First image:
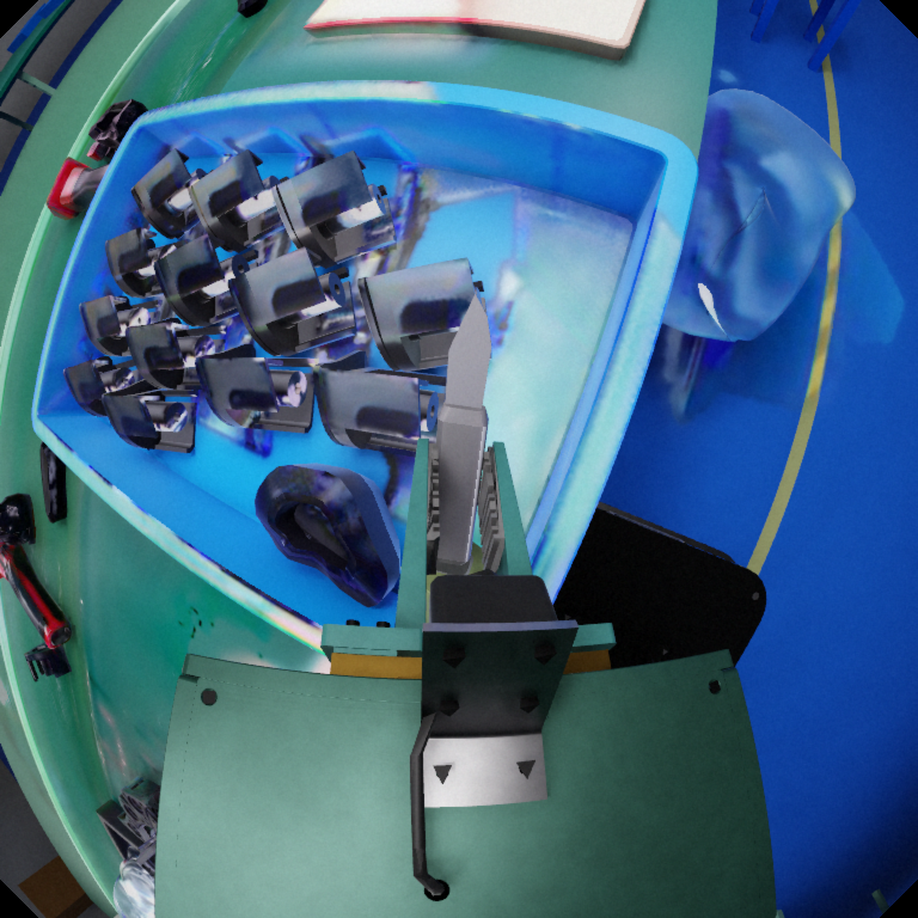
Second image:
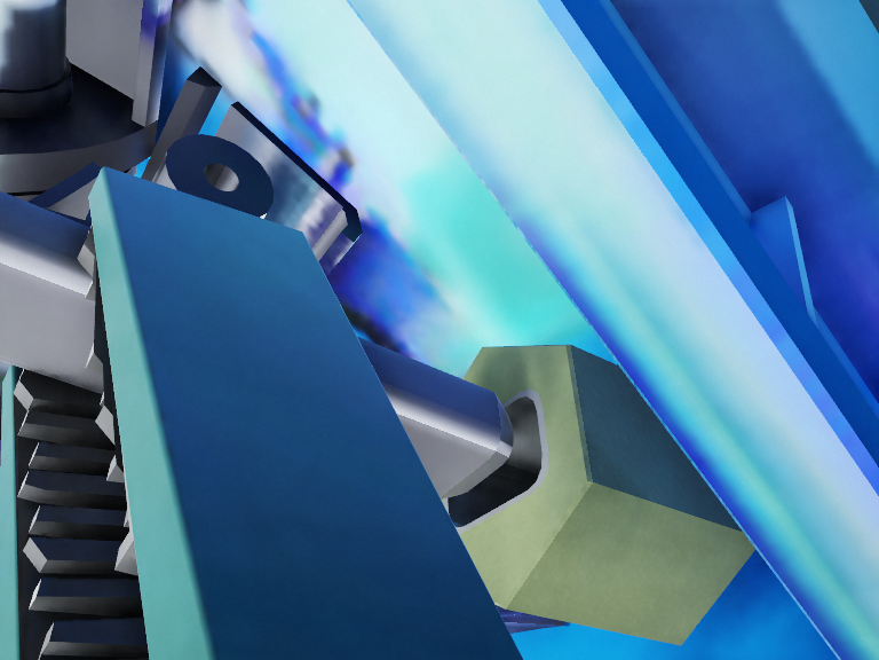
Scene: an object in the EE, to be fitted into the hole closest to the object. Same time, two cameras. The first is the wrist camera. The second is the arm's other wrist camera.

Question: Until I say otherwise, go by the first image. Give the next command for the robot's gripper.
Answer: Tilt the object's tail end 2.6° closer to the camera, pivoting on its leading end. Turn it 5.3° clockwise, as seen from its tail end. Move the object 1.7 mm left. Then slide it straight in.
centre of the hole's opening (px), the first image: (446, 560)
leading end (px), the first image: (450, 557)
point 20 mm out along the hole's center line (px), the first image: (448, 529)
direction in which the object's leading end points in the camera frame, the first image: [-0.08, 0.84, 0.54]
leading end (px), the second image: (482, 454)
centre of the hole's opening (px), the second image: (490, 462)
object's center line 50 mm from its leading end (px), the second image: (140, 329)
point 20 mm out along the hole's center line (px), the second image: (375, 426)
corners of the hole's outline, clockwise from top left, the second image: (445, 448), (534, 387), (545, 480), (449, 534)
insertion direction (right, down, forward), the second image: [0.81, 0.33, 0.49]
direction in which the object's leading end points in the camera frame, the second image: [0.82, 0.36, 0.45]
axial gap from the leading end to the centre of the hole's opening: 3.1 mm
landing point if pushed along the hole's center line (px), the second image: (498, 460)
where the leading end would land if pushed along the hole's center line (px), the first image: (449, 561)
